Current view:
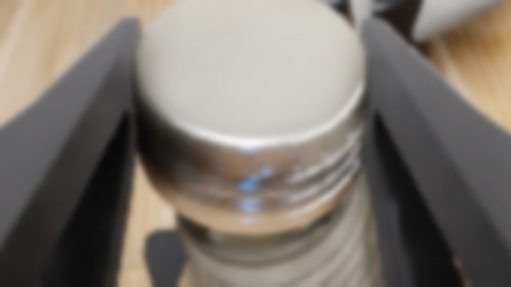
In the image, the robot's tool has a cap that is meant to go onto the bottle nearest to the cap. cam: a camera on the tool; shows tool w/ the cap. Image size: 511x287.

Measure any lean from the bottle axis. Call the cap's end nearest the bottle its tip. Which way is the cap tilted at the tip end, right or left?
Left
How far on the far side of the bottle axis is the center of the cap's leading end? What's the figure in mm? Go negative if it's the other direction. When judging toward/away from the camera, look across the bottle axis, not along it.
-0.7
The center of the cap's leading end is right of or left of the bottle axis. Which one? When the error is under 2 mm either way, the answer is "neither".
neither
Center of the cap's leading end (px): (250, 127)
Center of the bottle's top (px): (260, 166)
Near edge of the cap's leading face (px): (284, 231)
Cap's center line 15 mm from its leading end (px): (250, 60)
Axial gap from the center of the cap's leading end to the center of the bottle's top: 10.2 mm
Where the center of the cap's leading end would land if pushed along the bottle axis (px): (263, 167)
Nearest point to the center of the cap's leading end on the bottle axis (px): (246, 126)
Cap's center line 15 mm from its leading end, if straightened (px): (227, 62)
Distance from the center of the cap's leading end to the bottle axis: 0.8 mm
